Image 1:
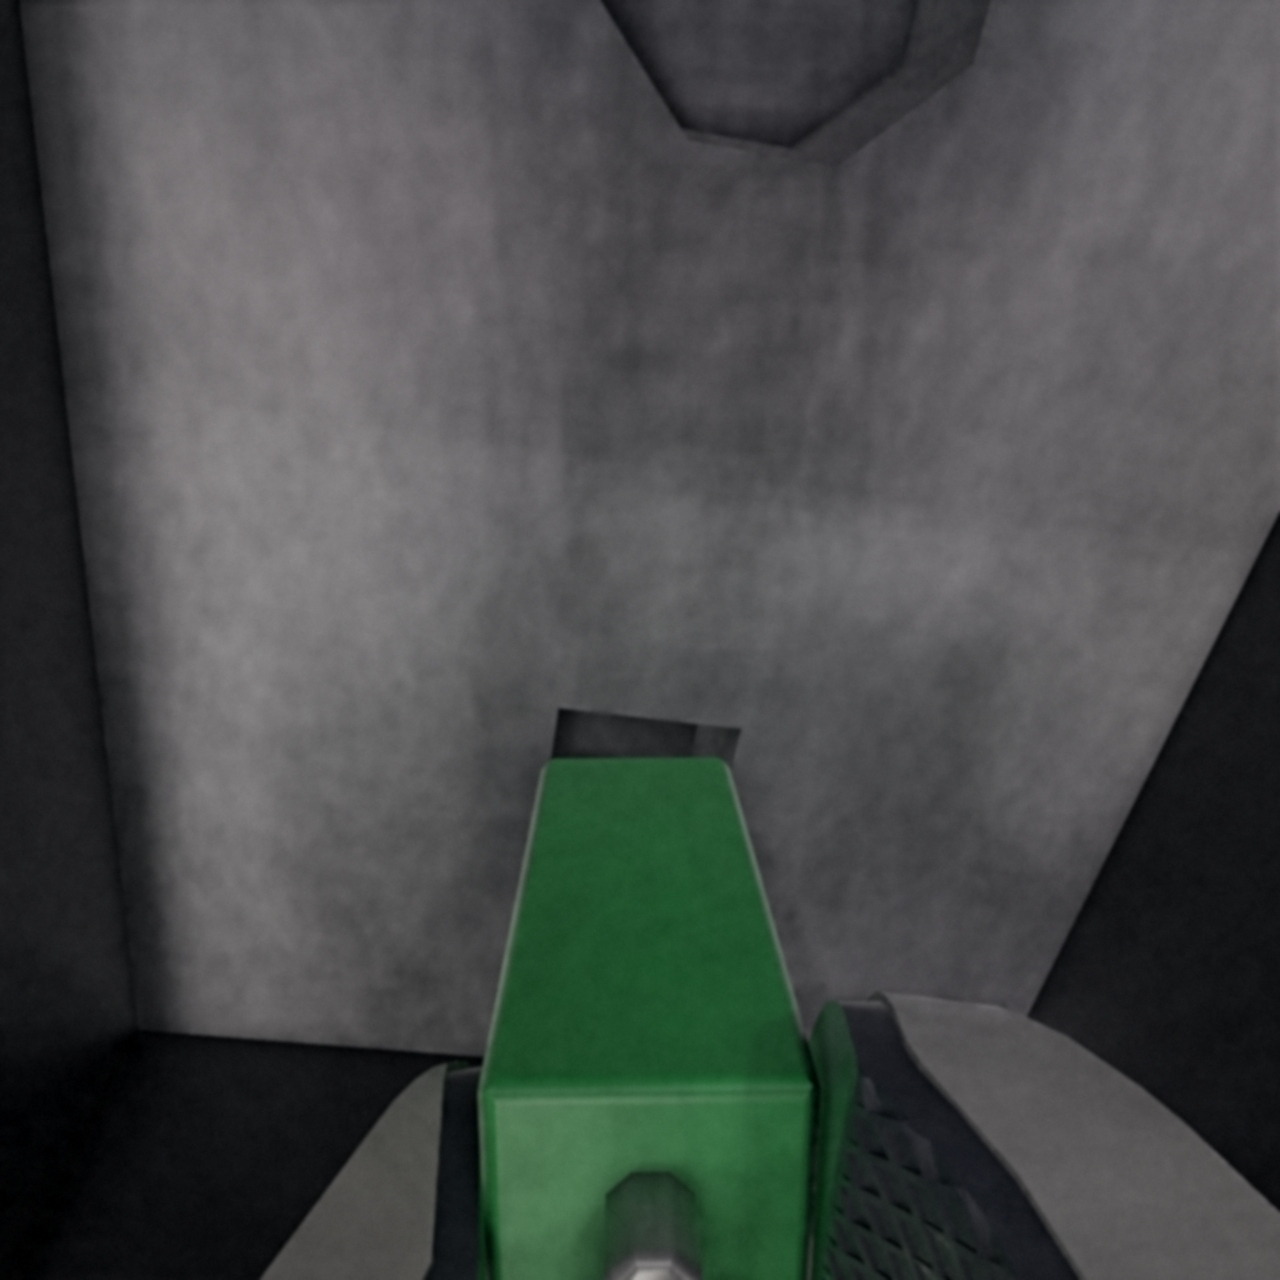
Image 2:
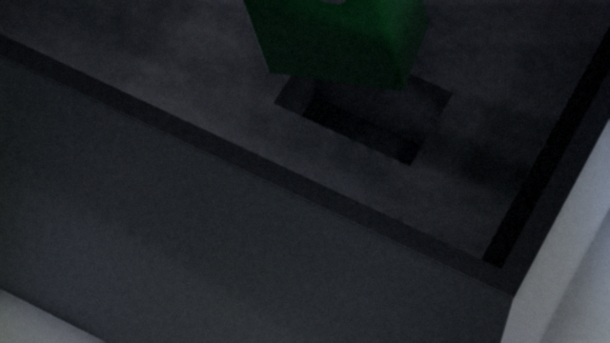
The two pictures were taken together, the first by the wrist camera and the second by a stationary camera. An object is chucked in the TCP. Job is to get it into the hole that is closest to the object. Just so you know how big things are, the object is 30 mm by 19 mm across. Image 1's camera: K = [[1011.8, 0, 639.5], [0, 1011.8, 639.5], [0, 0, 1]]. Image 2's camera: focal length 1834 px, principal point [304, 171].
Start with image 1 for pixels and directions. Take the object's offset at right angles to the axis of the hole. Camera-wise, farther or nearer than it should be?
Nearer

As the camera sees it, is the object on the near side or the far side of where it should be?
the near side

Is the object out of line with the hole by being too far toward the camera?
Yes

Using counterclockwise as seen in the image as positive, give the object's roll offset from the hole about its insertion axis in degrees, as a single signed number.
9

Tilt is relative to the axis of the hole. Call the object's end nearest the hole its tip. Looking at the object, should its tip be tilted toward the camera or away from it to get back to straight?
toward

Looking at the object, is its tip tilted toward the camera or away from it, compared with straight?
away
